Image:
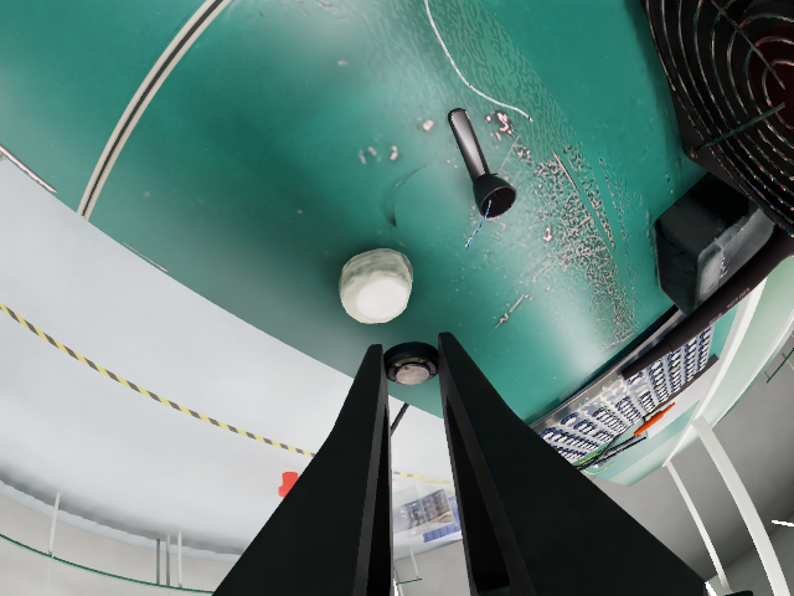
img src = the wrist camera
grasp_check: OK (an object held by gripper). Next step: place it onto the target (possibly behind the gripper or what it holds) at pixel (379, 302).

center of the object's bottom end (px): (411, 360)
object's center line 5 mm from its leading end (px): (412, 375)
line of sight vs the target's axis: 43.1°
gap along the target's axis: 29.4 mm
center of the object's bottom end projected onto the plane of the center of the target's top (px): (389, 290)
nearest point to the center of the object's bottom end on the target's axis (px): (399, 372)

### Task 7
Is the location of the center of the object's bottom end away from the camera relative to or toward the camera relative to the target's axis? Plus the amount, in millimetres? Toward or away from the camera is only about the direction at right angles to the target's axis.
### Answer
toward, 3.9 mm

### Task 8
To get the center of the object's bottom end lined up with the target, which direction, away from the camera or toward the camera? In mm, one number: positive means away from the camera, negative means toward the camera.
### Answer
3.9

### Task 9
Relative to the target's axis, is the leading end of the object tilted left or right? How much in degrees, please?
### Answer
right, 9.5°

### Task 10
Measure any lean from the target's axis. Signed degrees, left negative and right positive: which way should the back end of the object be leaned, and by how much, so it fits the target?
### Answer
+9.5°
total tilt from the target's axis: 9.5°
